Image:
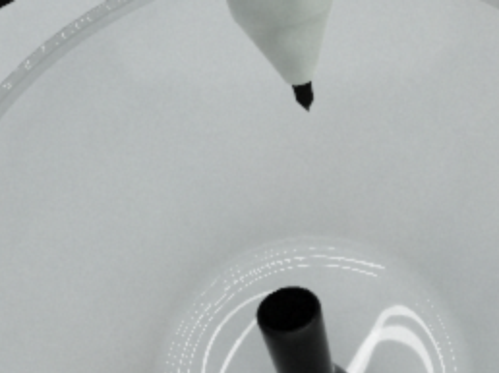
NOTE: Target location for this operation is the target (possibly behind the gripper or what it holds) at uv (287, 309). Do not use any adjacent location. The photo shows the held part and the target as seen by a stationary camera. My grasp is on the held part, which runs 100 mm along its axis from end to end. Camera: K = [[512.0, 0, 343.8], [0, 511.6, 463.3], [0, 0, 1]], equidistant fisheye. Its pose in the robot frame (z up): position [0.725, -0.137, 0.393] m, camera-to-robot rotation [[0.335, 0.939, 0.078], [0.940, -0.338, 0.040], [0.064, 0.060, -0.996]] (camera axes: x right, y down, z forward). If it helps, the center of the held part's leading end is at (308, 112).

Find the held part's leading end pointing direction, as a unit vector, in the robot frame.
[0.25, 0.09, -0.96]
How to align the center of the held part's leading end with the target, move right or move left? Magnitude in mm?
Left, 8.0 mm
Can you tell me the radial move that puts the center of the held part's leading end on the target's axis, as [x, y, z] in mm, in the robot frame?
[-4.1, -7.5, -2.2]
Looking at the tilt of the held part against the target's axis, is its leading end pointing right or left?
Right
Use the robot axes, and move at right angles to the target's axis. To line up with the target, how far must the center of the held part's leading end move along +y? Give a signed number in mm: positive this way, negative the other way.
-7.5
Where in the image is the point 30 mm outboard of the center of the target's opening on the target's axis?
(238, 144)
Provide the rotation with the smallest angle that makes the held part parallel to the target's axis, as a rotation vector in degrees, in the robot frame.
[-4, -14, -2]
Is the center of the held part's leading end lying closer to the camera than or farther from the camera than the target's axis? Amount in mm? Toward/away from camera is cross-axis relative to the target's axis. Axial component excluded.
Closer, 3.6 mm
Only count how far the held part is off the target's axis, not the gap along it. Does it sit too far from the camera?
No.
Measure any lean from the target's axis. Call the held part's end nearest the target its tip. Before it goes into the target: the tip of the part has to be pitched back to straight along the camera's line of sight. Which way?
Toward the lens
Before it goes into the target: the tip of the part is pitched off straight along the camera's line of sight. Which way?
Away from the lens
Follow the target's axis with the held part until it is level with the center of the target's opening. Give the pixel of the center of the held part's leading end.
(343, 314)
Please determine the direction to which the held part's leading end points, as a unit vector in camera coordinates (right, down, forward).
[0.10, 0.15, 0.98]
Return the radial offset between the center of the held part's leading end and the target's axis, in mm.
8.8 mm
